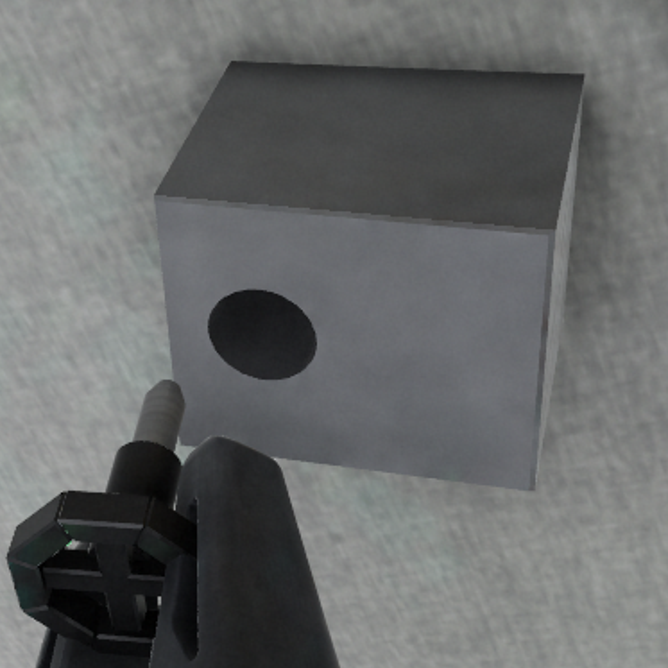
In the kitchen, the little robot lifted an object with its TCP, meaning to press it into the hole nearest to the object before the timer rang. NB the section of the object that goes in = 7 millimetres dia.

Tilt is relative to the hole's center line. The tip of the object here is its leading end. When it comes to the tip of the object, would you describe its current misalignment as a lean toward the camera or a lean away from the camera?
Toward

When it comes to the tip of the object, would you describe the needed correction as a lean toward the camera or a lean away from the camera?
Away

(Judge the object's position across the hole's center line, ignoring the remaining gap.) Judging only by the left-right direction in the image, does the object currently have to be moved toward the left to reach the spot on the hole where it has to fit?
No

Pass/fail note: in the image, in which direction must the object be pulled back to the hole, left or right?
Right

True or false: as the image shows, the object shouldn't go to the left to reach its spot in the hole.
True

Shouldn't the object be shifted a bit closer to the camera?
No

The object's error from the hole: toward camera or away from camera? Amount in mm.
Toward camera, 0.9 mm.

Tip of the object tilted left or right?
Left
